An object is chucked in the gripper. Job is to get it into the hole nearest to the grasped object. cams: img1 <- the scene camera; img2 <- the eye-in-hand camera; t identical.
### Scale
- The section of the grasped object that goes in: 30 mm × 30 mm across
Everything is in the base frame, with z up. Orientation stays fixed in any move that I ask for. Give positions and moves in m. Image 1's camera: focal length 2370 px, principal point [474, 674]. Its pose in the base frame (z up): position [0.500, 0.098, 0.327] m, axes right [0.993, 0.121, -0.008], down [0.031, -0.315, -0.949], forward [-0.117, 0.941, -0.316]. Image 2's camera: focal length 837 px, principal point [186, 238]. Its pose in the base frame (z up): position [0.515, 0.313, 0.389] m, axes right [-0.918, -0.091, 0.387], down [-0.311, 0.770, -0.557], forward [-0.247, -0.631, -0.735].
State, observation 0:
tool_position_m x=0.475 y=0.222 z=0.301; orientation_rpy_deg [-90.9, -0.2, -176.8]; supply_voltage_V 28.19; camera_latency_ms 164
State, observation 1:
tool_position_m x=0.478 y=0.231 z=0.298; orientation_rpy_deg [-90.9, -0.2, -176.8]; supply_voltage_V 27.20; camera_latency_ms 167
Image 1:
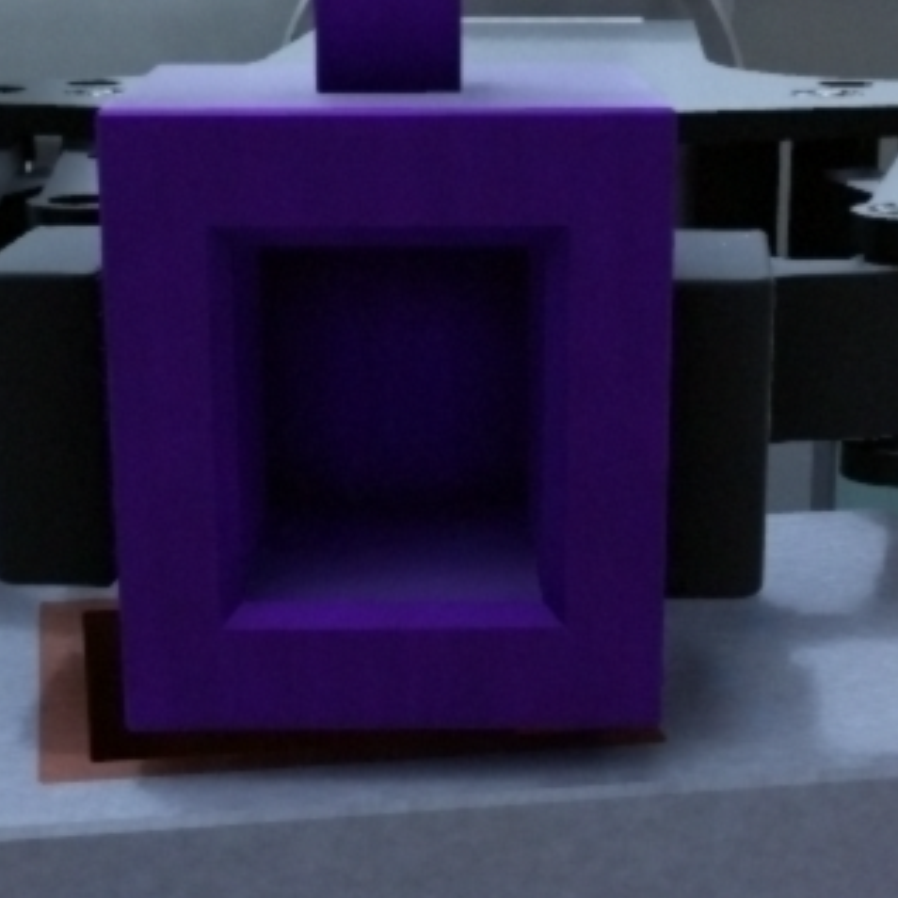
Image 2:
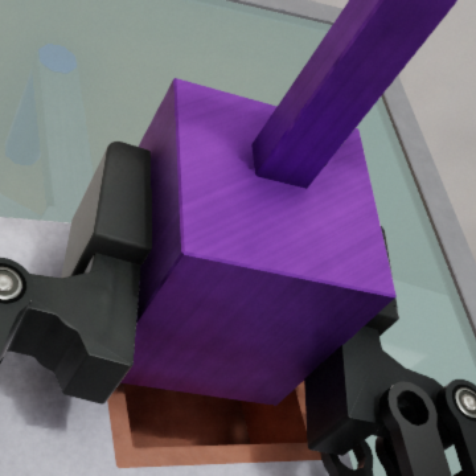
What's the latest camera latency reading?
167 ms

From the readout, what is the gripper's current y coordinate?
0.231

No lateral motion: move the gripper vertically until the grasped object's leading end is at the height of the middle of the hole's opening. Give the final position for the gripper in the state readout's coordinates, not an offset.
x=0.478 y=0.231 z=0.295

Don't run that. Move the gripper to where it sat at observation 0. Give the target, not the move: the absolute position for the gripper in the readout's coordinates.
x=0.475 y=0.222 z=0.301
